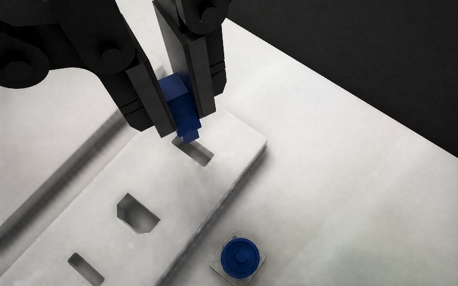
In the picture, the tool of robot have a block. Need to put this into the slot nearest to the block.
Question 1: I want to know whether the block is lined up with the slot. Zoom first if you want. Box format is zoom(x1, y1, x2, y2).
zoom(120, 50, 260, 190)
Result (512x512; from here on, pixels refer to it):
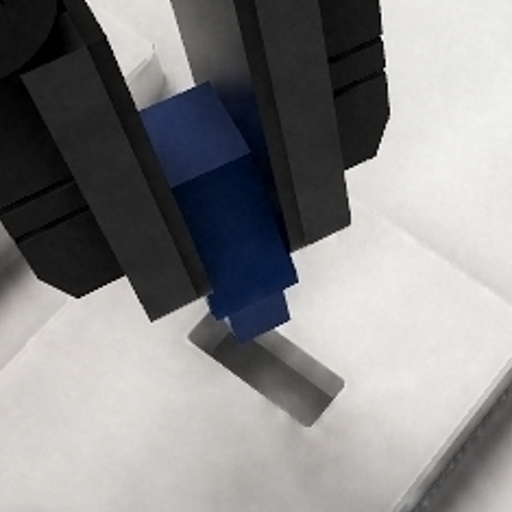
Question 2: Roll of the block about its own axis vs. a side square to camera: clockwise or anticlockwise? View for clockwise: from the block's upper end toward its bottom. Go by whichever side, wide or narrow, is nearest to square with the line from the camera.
Anticlockwise
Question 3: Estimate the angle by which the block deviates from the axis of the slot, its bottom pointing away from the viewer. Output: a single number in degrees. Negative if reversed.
-4
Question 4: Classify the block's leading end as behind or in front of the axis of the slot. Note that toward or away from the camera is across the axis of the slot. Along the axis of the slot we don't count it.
Behind
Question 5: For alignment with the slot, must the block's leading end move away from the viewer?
No
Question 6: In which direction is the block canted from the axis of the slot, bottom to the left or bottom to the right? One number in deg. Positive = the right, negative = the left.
1
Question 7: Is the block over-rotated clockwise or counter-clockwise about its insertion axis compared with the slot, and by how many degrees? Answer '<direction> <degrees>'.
clockwise 25
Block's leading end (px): (230,270)
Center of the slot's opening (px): (266,360)
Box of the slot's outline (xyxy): [185, 293, 347, 429]
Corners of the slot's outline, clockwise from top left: (225,293), (347,382), (308,429), (185,338)
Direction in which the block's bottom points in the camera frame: [0.03, 0.43, 0.90]
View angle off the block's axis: 31°
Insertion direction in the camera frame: [-0.02, 0.37, 0.93]
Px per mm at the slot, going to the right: 8.2
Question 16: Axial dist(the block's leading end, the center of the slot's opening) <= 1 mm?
No
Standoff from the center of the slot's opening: 14.6 mm
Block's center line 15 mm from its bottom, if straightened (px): (213,207)
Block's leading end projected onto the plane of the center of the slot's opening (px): (244,320)
